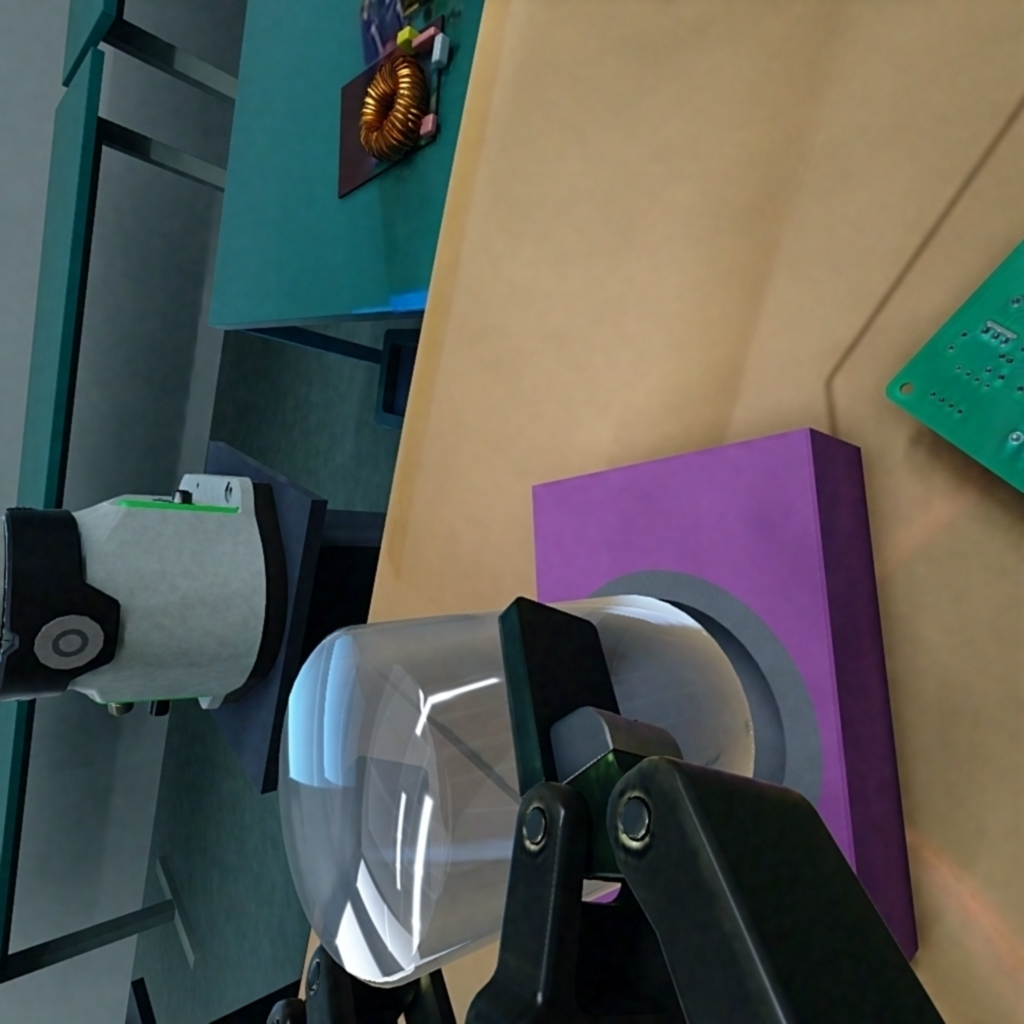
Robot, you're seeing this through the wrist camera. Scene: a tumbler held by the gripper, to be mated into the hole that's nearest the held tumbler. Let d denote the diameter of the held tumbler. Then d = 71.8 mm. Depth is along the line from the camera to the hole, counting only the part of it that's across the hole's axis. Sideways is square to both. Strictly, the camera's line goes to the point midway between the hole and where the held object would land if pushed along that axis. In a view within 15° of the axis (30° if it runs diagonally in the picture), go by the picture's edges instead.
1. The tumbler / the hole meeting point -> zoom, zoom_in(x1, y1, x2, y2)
zoom_in(240, 404, 860, 1024)
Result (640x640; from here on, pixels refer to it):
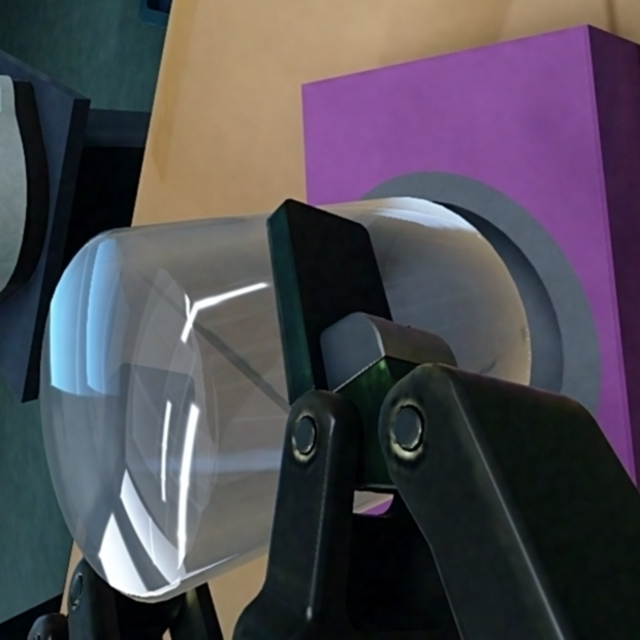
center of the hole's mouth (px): [434, 329]
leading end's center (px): [407, 325]
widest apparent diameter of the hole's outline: 278 px
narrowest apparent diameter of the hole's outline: 210 px
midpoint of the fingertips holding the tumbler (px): [223, 284]
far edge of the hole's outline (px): [346, 356]
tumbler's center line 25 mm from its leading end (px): [350, 340]
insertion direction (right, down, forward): [0.72, 0.06, 0.69]
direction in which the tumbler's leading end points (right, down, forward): [0.72, 0.08, 0.69]
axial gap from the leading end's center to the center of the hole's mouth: 11.7 mm
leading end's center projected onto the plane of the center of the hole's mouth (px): [430, 318]
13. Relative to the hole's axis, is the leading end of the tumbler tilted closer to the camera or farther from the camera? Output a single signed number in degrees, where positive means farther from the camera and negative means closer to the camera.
1
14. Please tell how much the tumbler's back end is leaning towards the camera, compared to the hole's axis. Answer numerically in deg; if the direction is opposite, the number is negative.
1
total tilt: 2 degrees
